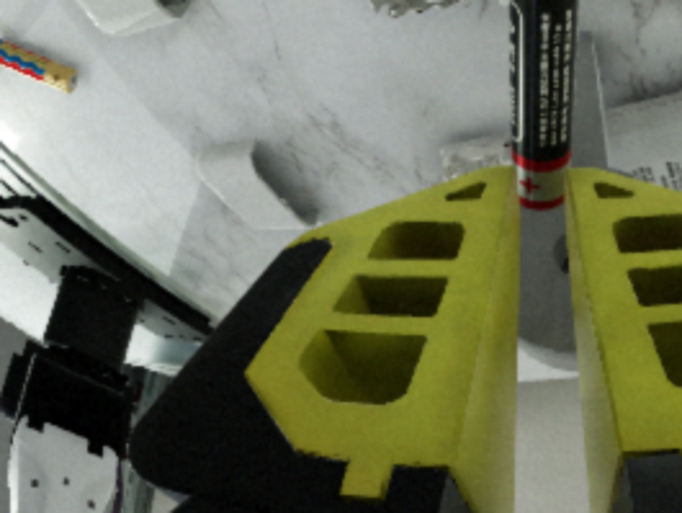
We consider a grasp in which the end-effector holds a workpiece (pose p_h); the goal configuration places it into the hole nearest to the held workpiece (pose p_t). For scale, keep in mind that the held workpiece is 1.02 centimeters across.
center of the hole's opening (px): [577, 251]
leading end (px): [540, 197]
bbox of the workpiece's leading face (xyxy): [512, 178, 568, 216]
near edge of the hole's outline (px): [585, 272]
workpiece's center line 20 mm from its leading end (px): [542, 105]
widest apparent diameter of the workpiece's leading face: 56 px
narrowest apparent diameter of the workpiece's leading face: 38 px
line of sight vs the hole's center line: 27.6°
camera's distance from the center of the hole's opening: 13.2 cm
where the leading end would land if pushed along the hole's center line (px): [567, 262]

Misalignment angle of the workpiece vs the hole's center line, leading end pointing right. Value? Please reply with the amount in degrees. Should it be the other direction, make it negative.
-16.2

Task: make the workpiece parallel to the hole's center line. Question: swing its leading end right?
yes

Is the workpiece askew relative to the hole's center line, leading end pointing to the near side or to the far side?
near side

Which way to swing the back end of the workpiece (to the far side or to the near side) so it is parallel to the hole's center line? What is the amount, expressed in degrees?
11.1° to the near side

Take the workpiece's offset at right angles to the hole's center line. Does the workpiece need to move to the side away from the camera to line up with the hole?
Yes

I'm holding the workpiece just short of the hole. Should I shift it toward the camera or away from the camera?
I should shift it away from the camera.

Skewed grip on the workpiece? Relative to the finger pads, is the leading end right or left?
left

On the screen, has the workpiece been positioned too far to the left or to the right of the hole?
It has been positioned too far to the left.
